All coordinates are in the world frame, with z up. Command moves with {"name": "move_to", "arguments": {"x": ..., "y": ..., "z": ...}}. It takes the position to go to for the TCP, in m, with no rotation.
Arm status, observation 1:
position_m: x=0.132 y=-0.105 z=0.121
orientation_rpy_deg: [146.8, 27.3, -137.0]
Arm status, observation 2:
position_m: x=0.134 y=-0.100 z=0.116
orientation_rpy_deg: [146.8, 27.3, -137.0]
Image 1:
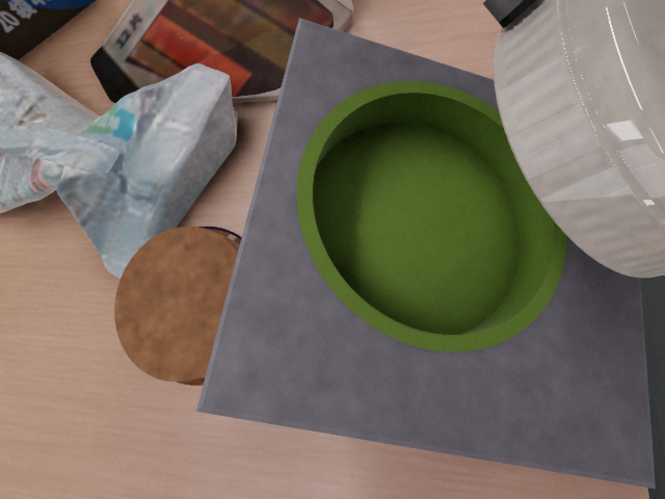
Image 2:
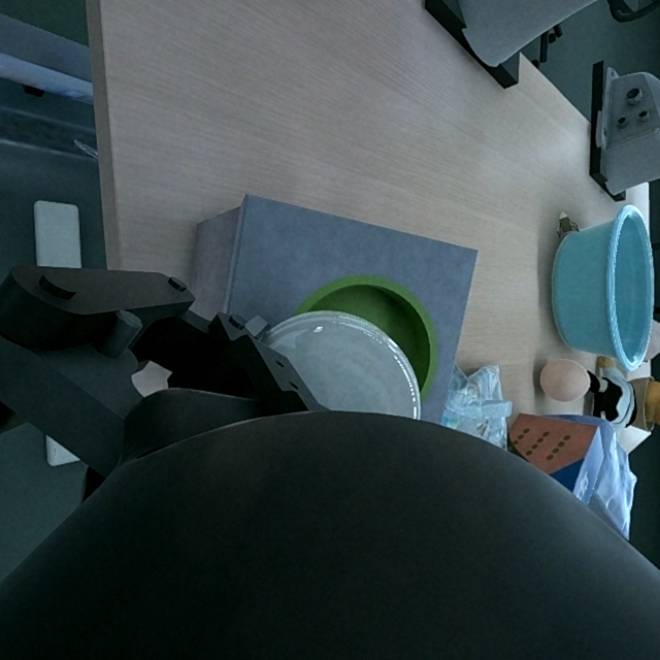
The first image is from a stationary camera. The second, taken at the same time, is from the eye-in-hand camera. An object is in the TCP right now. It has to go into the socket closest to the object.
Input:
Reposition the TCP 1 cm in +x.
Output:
{"name": "move_to", "arguments": {"x": 0.144, "y": -0.100, "z": 0.116}}

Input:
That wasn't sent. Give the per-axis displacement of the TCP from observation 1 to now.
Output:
x=0.002 y=0.005 z=-0.005

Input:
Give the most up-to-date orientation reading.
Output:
[146.8, 27.3, -137.0]

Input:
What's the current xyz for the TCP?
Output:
x=0.134 y=-0.100 z=0.116
